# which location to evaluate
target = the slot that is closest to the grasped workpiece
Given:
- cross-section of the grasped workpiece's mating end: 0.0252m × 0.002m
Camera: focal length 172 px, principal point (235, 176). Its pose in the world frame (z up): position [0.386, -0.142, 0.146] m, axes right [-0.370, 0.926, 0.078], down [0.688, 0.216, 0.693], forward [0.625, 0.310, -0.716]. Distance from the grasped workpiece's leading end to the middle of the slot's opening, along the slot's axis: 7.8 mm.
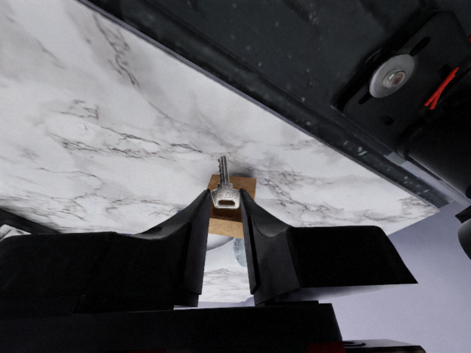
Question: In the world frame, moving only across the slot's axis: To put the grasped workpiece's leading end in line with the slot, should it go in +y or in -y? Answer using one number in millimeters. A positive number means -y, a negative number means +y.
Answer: 0

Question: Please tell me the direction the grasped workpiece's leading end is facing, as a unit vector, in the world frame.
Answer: [0.90, 0.38, 0.21]

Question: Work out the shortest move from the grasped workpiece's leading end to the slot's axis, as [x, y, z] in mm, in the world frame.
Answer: [0.0, 0.0, 0.5]

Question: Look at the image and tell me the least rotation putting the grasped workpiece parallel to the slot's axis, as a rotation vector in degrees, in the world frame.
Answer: [-5, 11, 1]

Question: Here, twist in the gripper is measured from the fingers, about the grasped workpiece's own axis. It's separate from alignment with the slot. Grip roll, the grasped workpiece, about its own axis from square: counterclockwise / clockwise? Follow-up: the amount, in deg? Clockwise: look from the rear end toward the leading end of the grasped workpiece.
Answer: 7° clockwise

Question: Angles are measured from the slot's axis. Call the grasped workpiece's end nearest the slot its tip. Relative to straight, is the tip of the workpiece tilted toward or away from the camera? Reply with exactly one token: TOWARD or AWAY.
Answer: TOWARD

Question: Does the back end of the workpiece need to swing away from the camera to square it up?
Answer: No

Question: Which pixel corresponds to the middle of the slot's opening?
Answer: (227, 213)

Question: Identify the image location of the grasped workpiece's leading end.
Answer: (226, 207)

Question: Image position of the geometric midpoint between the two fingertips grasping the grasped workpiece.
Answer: (225, 187)

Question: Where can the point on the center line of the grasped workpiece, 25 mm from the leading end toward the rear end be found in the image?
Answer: (225, 184)

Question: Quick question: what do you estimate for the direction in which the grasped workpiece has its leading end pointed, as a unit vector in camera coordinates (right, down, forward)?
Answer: [0.04, 0.85, 0.53]

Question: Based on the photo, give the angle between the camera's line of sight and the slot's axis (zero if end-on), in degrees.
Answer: 34

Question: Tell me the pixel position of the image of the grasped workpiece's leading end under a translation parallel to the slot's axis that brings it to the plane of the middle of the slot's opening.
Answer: (227, 212)

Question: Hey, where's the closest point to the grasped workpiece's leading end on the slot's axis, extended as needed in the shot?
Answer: (226, 208)
